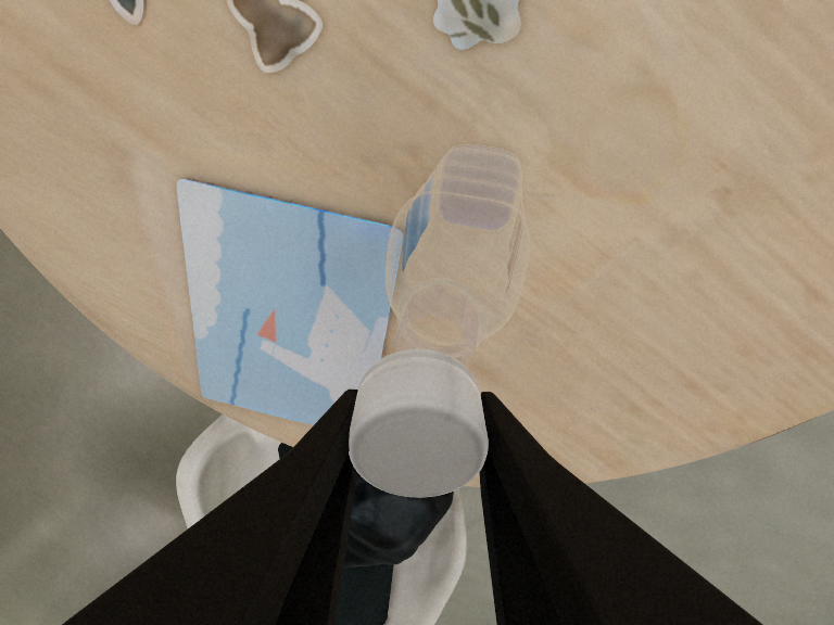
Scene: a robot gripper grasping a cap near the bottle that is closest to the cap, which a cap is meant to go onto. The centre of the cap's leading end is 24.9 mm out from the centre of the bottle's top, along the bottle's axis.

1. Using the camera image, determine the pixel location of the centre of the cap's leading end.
x=418, y=392

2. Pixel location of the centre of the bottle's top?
x=432, y=346

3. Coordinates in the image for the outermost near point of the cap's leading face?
x=431, y=346

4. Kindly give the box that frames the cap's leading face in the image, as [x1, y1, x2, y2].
[361, 345, 477, 433]

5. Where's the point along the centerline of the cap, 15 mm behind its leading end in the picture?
x=417, y=435

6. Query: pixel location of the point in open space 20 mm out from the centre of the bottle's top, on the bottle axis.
x=421, y=386

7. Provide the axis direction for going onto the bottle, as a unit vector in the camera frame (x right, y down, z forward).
[0.19, -0.50, 0.84]

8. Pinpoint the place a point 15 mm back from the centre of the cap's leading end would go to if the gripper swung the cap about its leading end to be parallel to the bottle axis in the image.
x=407, y=434

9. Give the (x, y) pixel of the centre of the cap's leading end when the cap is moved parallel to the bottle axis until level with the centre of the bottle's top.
x=433, y=341

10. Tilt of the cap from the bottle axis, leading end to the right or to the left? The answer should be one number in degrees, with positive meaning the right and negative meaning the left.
-10

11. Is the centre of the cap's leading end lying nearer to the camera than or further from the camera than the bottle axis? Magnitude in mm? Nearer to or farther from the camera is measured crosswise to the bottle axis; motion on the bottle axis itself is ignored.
Nearer, 2.0 mm
